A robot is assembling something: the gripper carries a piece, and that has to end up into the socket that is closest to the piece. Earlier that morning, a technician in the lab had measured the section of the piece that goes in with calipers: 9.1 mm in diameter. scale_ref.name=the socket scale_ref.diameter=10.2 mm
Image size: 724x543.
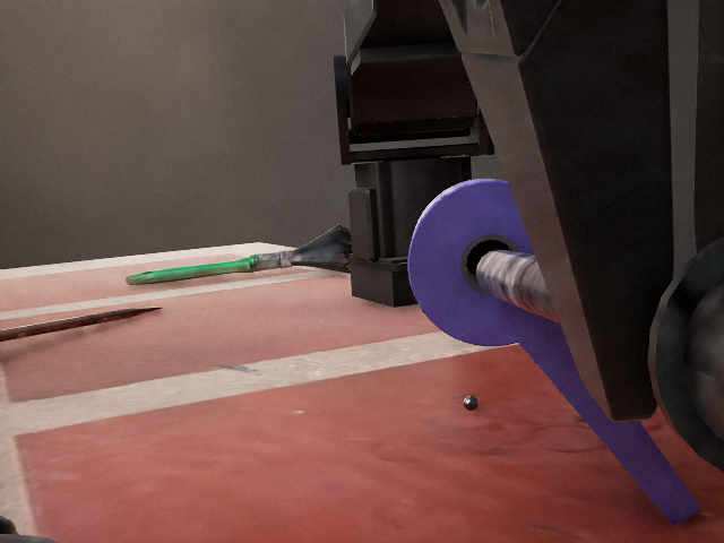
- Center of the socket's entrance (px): (491, 264)
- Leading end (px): (497, 272)
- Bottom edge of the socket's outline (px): (491, 290)
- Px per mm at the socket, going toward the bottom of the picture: 4.9
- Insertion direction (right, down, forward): [0.09, -0.12, 0.99]
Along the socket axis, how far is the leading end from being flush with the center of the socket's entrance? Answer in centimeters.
Can't tell exactly from nearly end-on: about 0.00 to 0.60 cm. A side view would settle it.
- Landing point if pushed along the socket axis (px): (496, 270)
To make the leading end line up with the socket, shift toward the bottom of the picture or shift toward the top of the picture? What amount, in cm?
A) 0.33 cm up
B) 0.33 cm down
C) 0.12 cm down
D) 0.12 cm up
D
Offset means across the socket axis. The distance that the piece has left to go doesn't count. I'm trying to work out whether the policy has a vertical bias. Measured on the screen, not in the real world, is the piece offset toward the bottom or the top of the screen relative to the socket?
Bottom
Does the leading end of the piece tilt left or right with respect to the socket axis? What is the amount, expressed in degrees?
Left, 6°
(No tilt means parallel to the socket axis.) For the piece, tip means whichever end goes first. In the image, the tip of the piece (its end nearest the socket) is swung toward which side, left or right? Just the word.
left
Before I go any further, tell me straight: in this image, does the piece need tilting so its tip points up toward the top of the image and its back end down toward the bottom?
Yes
